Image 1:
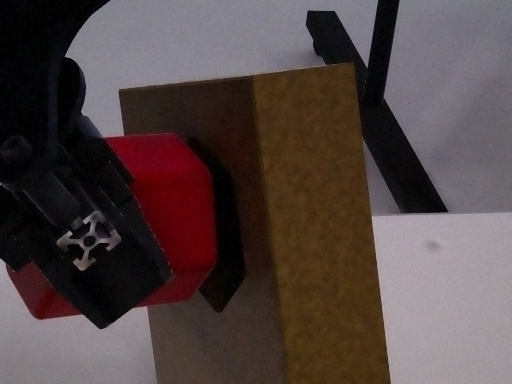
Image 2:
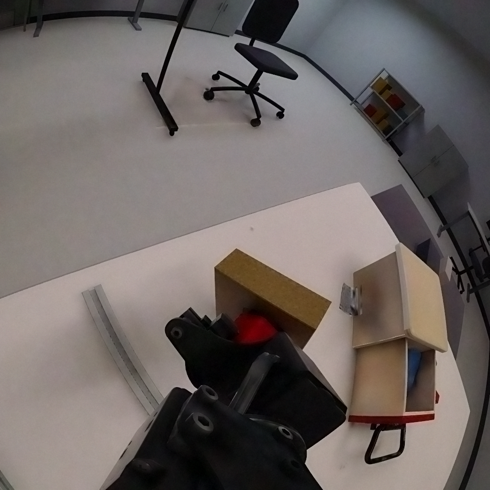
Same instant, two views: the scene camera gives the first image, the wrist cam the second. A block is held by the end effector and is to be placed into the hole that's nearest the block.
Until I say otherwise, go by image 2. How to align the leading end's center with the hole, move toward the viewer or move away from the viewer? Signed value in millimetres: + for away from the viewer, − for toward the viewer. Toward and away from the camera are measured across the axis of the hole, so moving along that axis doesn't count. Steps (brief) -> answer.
Image 2: leading end at [260, 331], hole at [262, 328]
Image 1: leading end at [184, 216], hole at [205, 224]
Let g be the gap along the axis, d the offset away from image 2's camera, and s the offset to the right in image 2
s ≈ 0.0 mm
In image 2 it looks 3.6 mm out along the axis: 0.89 g + 0.46 d = 3.6
In image 1 it looks -3.0 mm across the axis (down is positive): 0.95 d + 0.3 s = -3.0
Solving: g = 5.7 mm, d = -3.2 mm
Answer: 3.2

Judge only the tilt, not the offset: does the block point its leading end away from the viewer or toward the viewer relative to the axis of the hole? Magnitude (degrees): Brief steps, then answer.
If it were straight, the block would be seen about 64° from end-on
It's seen about 59° from end-on
Its back end leans 64 - 59 = 5° toward the viewer, so its leading end points away from the viewer
Answer: away, 5°

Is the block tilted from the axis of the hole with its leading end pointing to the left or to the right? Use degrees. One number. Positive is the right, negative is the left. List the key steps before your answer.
Leading end at [260, 331]
10 mm back along its center line: [253, 340]
If it were straight, that would be at [252, 340]
The difference has a component of 0.2 px to the right
At about 1.31 px/mm, that's 0.2 / 1.31 = 0.2 mm
Its back end leans asin(0.2 / 10) = 1° that way, so its leading end points to the left
Answer: -1
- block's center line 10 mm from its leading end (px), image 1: [148, 219]
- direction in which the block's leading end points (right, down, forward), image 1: [0.88, -0.08, 0.47]
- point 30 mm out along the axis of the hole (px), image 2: [240, 355]
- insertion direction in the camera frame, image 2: [0.59, -0.52, 0.62]
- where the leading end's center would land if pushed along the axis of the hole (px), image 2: [264, 326]
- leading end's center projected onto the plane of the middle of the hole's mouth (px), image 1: [204, 212]

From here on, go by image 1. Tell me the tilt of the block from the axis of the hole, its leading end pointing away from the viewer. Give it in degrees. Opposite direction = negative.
2
